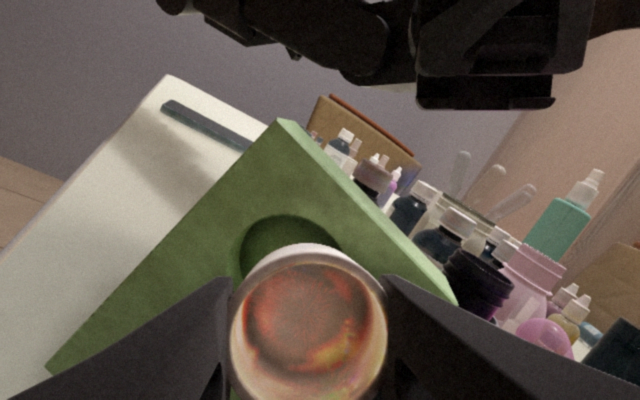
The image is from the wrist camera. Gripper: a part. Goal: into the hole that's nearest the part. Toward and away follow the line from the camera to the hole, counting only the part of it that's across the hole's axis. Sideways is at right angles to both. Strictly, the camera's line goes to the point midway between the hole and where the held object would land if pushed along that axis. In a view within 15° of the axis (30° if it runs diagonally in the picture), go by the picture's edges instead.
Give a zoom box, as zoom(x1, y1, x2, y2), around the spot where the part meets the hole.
zoom(140, 60, 480, 400)
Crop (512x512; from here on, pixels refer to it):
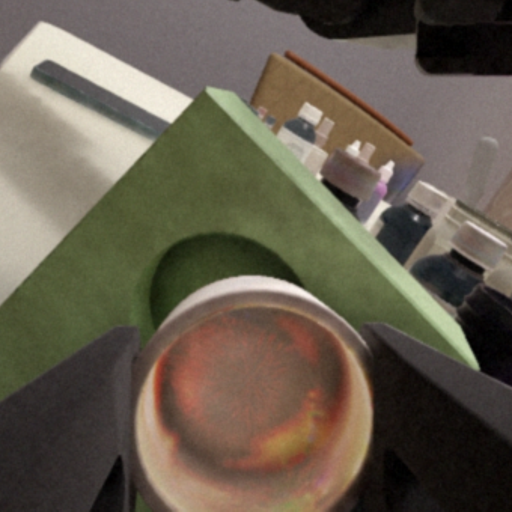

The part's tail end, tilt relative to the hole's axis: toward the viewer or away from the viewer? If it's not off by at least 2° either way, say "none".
Toward

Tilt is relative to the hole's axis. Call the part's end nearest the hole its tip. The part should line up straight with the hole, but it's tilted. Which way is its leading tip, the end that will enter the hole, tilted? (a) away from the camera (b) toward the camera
a

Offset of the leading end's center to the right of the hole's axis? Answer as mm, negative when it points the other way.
7.6

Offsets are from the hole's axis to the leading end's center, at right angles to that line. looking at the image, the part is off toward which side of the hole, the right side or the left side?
the right side

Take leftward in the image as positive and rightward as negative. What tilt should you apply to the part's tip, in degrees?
-8.6°

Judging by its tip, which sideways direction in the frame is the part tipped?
Left
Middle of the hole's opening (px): x=219, y=324
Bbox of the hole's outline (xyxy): [130, 232, 313, 413]
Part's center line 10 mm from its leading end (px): x=253, y=403
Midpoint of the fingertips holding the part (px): x=250, y=368
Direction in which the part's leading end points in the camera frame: [-0.08, -0.05, 1.00]
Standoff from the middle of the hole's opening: 17.3 mm
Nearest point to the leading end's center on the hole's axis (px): x=190, y=367
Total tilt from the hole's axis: 14.3°
